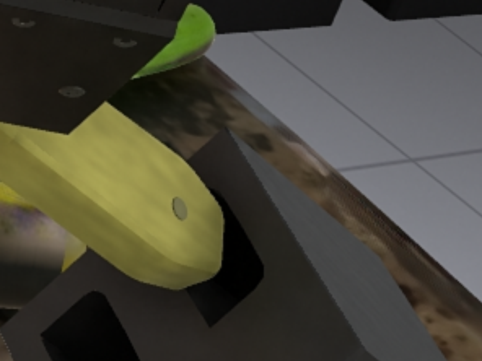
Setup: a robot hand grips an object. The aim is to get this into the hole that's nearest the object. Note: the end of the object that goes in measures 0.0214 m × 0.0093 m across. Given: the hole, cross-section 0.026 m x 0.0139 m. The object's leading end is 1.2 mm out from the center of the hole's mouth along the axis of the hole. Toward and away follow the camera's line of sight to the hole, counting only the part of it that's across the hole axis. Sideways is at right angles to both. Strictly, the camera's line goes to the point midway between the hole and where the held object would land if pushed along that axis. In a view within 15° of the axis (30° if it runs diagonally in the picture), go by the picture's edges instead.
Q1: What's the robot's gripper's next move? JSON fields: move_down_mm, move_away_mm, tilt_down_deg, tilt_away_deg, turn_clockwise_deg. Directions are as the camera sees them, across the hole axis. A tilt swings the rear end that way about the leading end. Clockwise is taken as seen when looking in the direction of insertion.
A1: {"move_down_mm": -0.2, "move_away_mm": 0.0, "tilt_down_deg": -1, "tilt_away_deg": -1, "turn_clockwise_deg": -29}
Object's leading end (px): [206, 251]
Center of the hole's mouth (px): [210, 253]
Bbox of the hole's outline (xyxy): [155, 190, 263, 326]
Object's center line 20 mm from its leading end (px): [129, 194]
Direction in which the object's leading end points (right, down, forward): [0.60, 0.43, 0.67]
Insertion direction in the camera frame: [0.58, 0.44, 0.69]
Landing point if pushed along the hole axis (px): [210, 254]
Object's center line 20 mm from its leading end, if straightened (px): [133, 193]
